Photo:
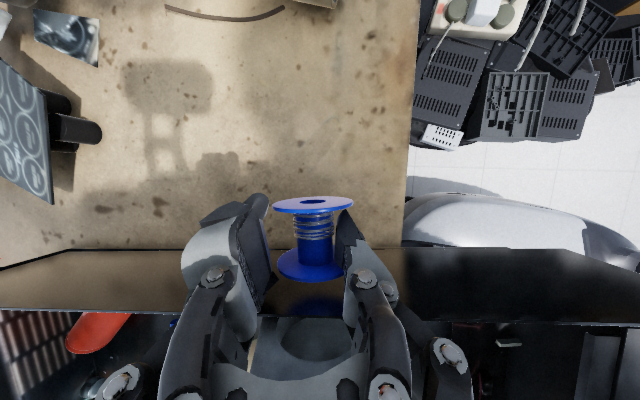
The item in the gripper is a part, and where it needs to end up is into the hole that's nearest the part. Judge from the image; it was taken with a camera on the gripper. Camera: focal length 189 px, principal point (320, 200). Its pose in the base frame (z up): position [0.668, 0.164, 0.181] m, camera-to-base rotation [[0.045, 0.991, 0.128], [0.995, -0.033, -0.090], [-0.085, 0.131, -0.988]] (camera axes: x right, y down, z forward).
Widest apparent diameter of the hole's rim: 85 px
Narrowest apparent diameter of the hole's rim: 66 px
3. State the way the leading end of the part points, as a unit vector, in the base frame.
[1.00, 0.00, -0.02]
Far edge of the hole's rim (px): (317, 294)
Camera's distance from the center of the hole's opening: 13.6 cm
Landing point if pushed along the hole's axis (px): (318, 310)
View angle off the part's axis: 64 degrees
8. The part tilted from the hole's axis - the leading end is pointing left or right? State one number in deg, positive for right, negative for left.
0
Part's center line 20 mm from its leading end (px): (314, 230)
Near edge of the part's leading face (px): (317, 282)
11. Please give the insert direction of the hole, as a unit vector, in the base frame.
[1.00, 0.00, 0.00]
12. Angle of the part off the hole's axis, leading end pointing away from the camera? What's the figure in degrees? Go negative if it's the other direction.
1
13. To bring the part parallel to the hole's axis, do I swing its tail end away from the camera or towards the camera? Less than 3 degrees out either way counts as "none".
none
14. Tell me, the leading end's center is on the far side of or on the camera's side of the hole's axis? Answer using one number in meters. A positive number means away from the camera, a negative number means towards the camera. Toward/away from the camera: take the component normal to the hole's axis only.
0.0091
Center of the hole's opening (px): (318, 320)
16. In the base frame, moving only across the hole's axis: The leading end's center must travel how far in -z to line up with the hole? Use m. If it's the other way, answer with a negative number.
-0.0091
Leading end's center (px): (315, 260)
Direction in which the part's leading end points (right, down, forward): [0.05, 0.99, 0.15]
